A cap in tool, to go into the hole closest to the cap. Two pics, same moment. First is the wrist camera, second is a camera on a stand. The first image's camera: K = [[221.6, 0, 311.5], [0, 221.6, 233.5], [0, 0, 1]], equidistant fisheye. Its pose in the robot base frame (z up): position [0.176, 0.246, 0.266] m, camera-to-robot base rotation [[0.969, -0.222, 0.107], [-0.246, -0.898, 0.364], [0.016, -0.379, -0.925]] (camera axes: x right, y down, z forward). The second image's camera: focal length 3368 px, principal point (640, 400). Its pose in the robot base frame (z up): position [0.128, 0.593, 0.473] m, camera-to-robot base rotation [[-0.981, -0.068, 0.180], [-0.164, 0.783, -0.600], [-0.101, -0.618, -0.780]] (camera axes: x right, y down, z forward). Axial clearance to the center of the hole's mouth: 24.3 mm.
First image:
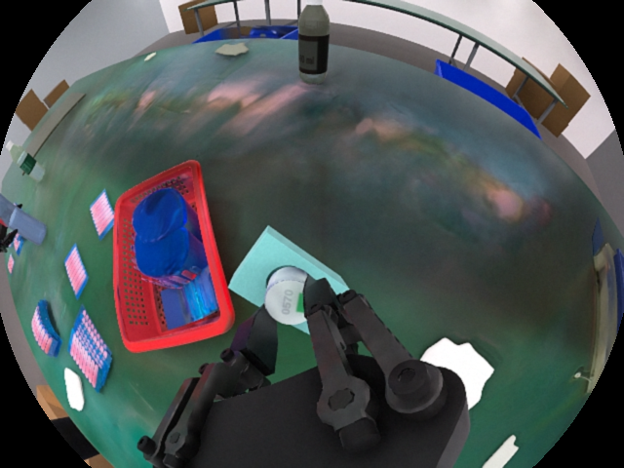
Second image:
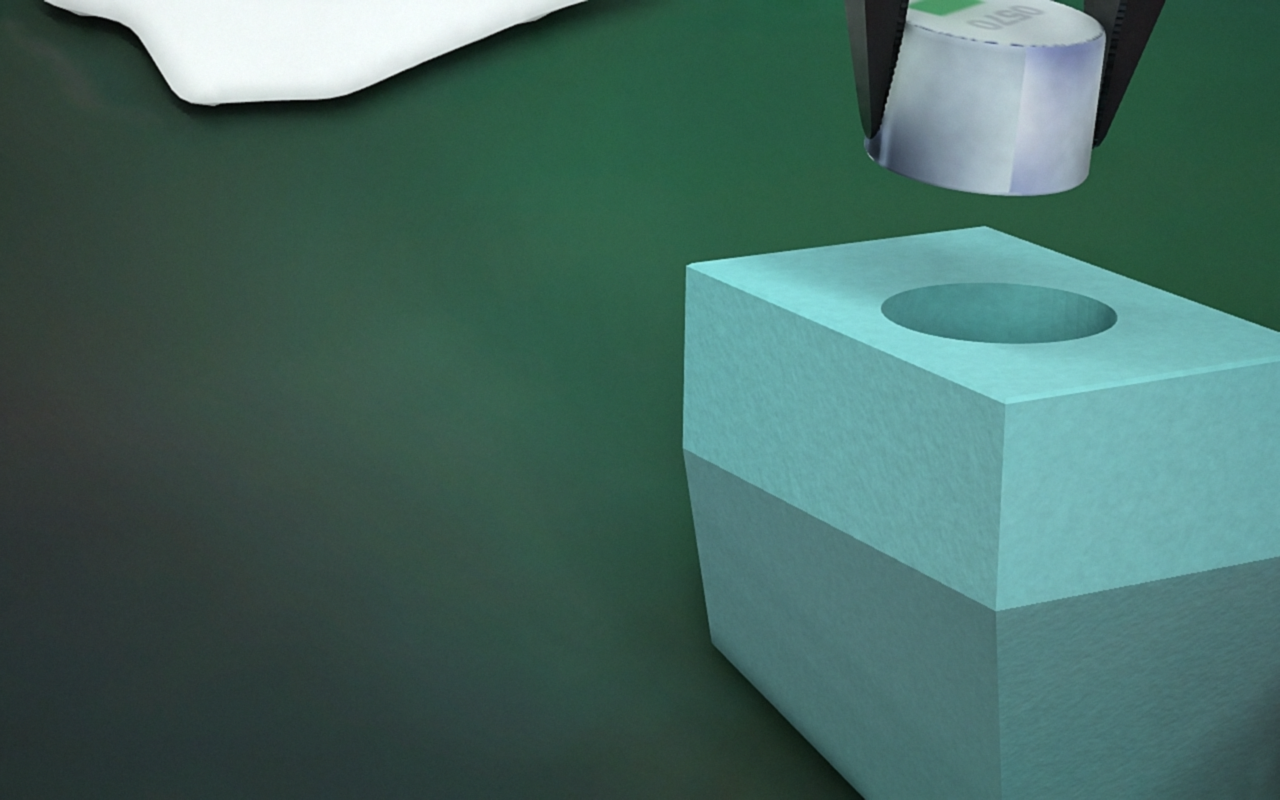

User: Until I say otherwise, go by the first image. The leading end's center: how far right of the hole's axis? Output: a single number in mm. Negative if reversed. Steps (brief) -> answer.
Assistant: Leading end at (291, 288), hole at (287, 285)
Gap along the axis ≈ 24.3 mm
Pushed straight in, it lands at (289, 274)
Its miss has a component of 3.4 px right
Scale that way ≈ 1.26 px/mm
Offset = 3.4 / 1.26 = 2.7 mm
So: 2.7

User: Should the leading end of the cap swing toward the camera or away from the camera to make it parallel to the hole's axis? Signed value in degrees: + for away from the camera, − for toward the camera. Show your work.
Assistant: Leading end at (291, 288)
20 mm back along its center line: (290, 302)
If it were straight, that would be at (293, 303)
The difference has a component of 1.4 px toward the camera
At about 1.42 px/mm, that's 1.4 / 1.42 = 1.0 mm
Its back end leans asin(1.0 / 20) = 3° that way, so its leading end points away from the camera
So: -3

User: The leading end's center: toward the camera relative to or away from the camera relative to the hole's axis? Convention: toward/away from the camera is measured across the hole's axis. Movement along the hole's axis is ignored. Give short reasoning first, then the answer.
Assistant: The first image: leading end at (291, 288), hole at (287, 285)
The second image: leading end at (975, 161), hole at (999, 312)
Let g be the gap along the axis, d the offset away from the first image's camera, and s the offset to the right in the first image
s ≈ 2.7 mm
In the first image it looks 2.5 mm out along the axis: 0.44 g + 0.9 d - 0.02 s = 2.5
In the second image it looks 21.4 mm out along the axis: 0.97 g + 0.25 d + 0.05 s = 21.4
Solving: g = 24.2 mm, d = -9.0 mm
So: toward

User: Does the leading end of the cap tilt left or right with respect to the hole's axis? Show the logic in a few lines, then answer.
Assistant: Leading end at (291, 288)
20 mm back along its center line: (290, 302)
If it were straight, that would be at (293, 303)
The difference has a component of 3.5 px left
At about 1.66 px/mm, that's 3.5 / 1.66 = 2.1 mm
Its back end leans asin(2.1 / 20) = 6° that way, so its leading end points right
So: right
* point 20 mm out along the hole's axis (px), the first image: (288, 297)
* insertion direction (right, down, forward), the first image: [-0.16, -0.22, 0.96]
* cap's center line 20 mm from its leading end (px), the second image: (995, 25)
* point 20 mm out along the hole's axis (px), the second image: (1005, 179)
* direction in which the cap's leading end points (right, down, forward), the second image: [-0.10, 0.93, 0.36]
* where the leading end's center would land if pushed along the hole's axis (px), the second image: (968, 325)
